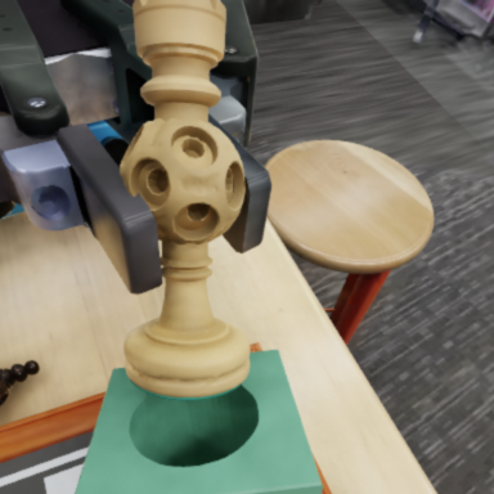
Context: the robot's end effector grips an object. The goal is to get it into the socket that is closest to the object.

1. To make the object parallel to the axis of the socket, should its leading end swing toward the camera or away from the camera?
Away
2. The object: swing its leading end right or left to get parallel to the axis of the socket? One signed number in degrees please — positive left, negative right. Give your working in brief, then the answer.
Leading end at (188, 371)
50 mm back along its center line: (185, 151)
If it were straight, that would be at (150, 154)
The difference has a component of 37.0 px right
At about 5.12 px/mm, that's 37.0 / 5.12 = 7.2 mm
Its tail end leans asin(7.2 / 50) = 8° that way, so its leading end points left
Final answer: -8
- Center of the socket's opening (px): (194, 415)
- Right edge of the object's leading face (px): (248, 367)
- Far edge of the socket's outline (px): (187, 377)
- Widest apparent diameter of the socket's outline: 131 px
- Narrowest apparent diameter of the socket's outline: 87 px
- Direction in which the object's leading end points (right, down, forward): [-0.02, 0.93, 0.36]
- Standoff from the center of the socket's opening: 13.9 mm
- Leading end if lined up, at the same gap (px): (186, 373)
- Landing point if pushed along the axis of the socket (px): (196, 413)
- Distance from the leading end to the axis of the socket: 0.9 mm
